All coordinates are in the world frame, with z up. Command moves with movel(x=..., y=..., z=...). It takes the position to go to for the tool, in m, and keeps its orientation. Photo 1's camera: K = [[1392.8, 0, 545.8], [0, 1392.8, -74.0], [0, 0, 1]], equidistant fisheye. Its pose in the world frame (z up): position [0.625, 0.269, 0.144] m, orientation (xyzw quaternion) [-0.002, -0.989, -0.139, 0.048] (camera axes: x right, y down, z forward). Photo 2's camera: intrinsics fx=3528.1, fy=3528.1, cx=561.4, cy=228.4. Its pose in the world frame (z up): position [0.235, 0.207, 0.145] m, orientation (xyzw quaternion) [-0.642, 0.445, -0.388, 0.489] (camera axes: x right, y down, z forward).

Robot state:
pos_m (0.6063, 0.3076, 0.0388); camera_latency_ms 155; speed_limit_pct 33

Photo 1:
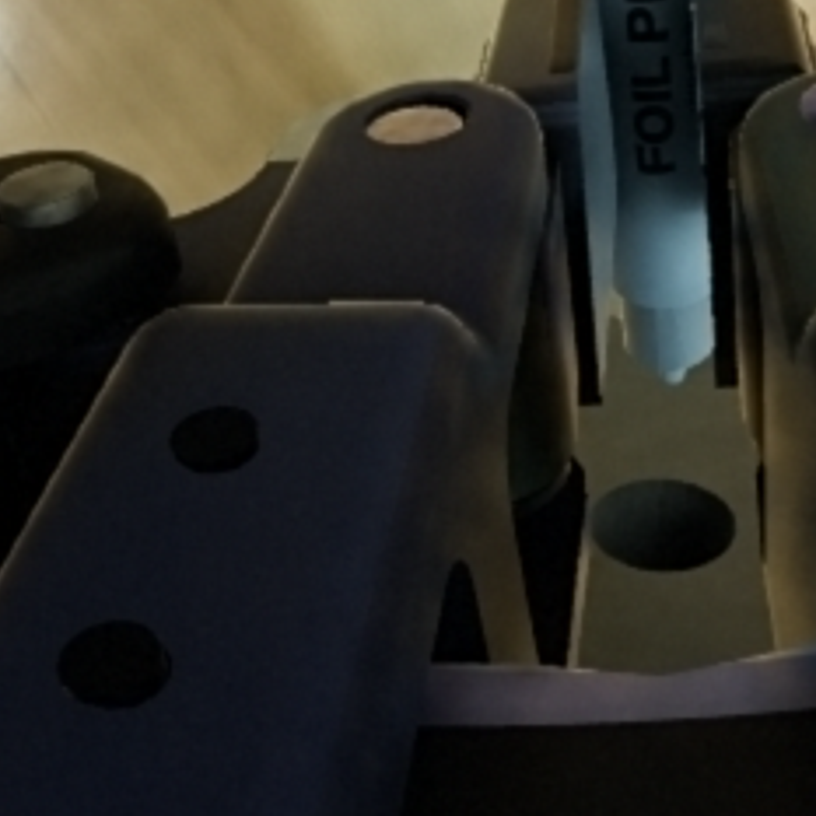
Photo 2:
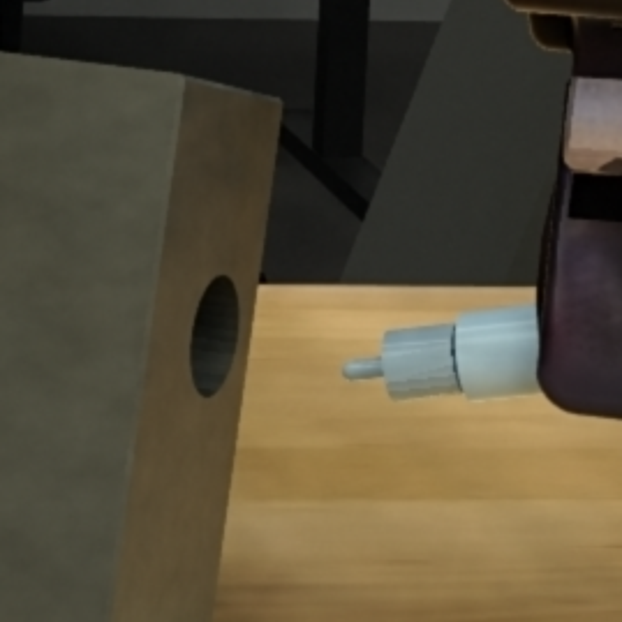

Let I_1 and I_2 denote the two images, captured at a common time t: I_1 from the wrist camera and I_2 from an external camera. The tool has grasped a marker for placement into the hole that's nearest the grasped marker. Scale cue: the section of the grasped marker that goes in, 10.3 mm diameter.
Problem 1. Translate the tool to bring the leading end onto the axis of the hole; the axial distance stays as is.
movel(x=0.6067, y=0.3076, z=0.0407)
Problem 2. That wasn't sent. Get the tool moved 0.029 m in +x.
movel(x=0.6353, y=0.3076, z=0.0388)
